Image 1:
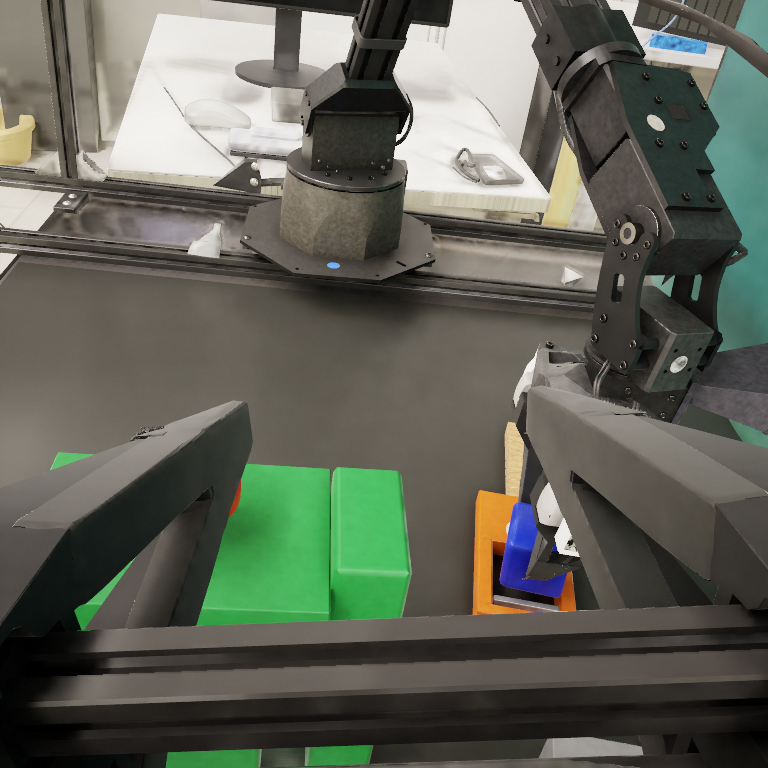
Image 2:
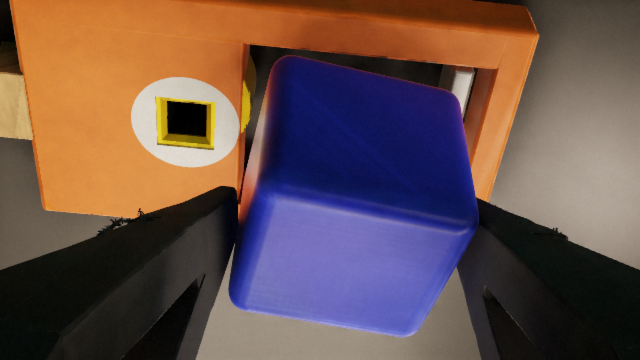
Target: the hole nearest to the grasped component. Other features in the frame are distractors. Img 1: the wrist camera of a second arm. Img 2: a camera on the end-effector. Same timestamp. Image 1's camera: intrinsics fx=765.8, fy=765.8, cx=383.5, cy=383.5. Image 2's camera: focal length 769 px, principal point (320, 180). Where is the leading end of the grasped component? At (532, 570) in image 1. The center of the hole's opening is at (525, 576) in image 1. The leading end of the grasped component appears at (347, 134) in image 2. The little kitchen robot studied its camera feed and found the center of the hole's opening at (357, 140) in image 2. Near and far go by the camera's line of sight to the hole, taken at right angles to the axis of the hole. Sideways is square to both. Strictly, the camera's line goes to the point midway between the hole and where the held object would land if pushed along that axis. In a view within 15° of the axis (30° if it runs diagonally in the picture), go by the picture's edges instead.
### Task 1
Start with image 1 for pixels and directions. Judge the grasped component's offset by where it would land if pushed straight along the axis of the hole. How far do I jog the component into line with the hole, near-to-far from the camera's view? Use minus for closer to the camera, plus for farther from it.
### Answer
-4 mm
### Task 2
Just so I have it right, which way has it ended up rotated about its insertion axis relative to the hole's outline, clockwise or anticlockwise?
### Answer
Clockwise
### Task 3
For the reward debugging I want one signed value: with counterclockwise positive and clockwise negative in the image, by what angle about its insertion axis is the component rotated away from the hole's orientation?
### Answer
-8.5°
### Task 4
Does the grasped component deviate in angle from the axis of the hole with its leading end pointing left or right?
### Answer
Right
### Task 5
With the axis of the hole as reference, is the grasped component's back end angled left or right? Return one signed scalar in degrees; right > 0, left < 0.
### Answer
-5.3
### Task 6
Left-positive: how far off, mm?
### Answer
-3 mm
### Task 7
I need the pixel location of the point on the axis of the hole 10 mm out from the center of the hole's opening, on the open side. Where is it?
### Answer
(529, 566)
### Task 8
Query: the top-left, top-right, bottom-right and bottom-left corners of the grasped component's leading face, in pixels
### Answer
(508, 543), (564, 555), (559, 600), (499, 587)
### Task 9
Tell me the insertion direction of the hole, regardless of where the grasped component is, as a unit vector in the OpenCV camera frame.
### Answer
[-0.13, 0.81, 0.57]
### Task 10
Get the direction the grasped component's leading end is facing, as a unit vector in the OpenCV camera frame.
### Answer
[-0.03, 0.82, 0.57]
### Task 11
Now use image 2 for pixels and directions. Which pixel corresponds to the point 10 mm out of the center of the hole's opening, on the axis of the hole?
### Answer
(357, 166)
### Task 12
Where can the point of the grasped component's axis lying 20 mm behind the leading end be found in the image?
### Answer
(347, 196)
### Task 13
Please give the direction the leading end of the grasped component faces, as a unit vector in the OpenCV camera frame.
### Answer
[0.03, -0.69, 0.72]
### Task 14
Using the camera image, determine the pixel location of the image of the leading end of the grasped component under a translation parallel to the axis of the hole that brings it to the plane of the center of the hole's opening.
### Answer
(347, 125)
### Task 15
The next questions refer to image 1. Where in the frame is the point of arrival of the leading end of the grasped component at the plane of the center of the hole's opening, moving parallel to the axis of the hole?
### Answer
(531, 574)
